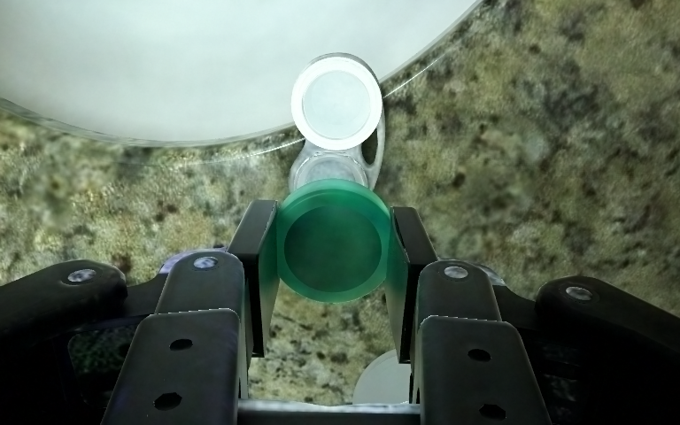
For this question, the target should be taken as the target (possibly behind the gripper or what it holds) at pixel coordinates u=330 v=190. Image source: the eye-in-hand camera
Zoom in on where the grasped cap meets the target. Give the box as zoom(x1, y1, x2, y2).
zoom(210, 60, 460, 310)
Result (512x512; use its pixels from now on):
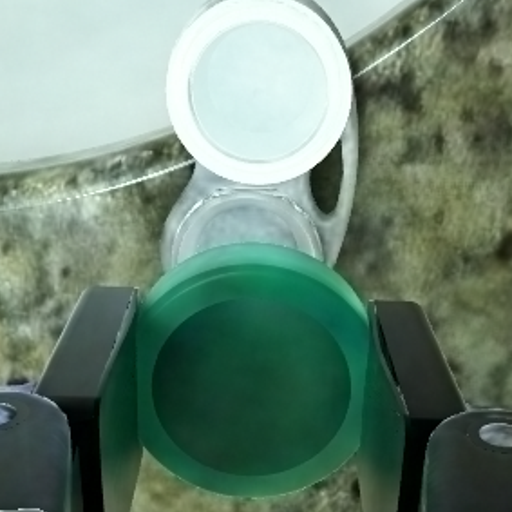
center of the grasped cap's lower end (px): (252, 356)
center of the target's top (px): (246, 266)
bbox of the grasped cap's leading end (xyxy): [130, 241, 374, 462]
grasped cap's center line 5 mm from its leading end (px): (251, 374)
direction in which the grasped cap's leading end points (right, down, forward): [0.00, -0.39, 0.92]
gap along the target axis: 55.8 mm
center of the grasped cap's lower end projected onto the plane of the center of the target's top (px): (261, 234)

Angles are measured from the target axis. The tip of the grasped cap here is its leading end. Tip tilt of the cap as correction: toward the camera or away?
As correction, the tip should be tilted 3° away from the camera.

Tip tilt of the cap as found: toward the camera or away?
As found, the tip is tilted 3° toward the camera.

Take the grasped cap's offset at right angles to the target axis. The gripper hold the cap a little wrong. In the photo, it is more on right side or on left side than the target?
Right side

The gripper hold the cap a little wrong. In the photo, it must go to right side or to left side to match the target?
Left side

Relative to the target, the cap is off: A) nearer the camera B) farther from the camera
A

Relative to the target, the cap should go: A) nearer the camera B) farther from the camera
B
